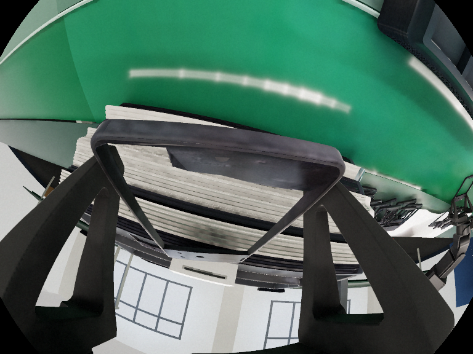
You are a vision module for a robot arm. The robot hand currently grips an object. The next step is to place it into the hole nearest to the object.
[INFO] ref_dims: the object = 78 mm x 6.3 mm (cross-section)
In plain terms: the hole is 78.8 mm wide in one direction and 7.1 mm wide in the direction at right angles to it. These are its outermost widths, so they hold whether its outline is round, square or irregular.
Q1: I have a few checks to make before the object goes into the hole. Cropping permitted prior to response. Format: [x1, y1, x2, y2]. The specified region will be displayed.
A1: [100, 50, 350, 300]
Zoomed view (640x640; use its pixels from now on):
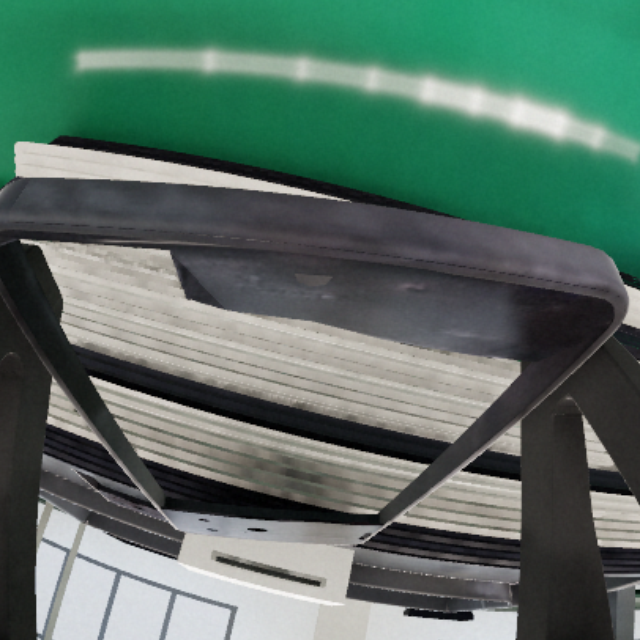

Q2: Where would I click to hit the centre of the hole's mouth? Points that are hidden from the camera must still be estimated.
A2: (268, 570)

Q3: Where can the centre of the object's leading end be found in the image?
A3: (269, 534)

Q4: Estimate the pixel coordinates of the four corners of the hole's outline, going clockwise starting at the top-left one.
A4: (212, 549), (327, 578), (325, 588), (209, 559)

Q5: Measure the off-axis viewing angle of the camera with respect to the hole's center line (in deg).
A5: 5°

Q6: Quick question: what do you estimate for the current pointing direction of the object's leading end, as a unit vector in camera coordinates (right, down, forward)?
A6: [-0.18, 0.57, 0.80]

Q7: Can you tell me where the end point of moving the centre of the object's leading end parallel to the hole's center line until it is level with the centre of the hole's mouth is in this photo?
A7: (266, 563)

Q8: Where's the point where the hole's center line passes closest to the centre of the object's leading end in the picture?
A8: (273, 545)

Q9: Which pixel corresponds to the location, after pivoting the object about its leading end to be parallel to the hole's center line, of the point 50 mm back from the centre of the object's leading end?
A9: (272, 510)

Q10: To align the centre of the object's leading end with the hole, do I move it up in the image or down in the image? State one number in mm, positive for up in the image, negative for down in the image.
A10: -4.5

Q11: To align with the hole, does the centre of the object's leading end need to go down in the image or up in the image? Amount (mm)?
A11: down, 4.5 mm

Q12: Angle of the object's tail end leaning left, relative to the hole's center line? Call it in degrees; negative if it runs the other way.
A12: 0

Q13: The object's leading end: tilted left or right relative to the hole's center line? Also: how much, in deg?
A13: 0°

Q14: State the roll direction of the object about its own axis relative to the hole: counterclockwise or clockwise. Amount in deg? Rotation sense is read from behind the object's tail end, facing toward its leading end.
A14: counterclockwise, 11°

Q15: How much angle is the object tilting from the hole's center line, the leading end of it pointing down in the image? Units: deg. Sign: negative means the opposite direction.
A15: 0
